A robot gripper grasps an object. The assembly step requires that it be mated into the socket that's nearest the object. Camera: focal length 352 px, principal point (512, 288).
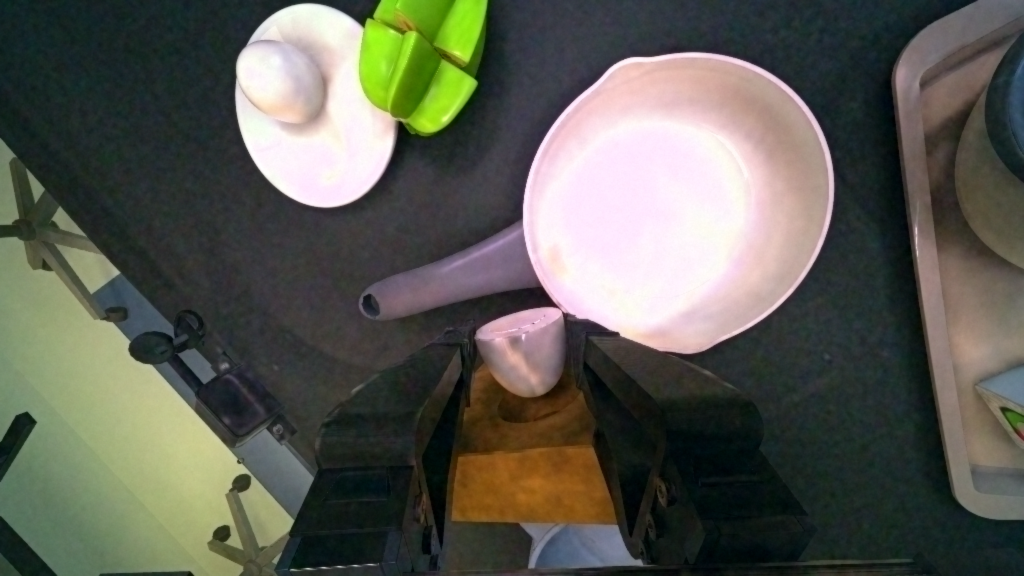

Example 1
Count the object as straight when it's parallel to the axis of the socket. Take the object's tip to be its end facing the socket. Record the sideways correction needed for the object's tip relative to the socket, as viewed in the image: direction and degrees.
Right, 4°
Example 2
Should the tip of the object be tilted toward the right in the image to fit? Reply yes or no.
yes
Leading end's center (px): (537, 392)
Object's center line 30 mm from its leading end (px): (517, 323)
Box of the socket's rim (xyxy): [497, 373, 581, 423]
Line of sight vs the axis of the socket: 64°
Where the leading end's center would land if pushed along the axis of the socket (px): (539, 397)
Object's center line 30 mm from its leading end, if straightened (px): (512, 325)
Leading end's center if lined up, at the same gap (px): (537, 391)
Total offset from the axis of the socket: 1.5 mm
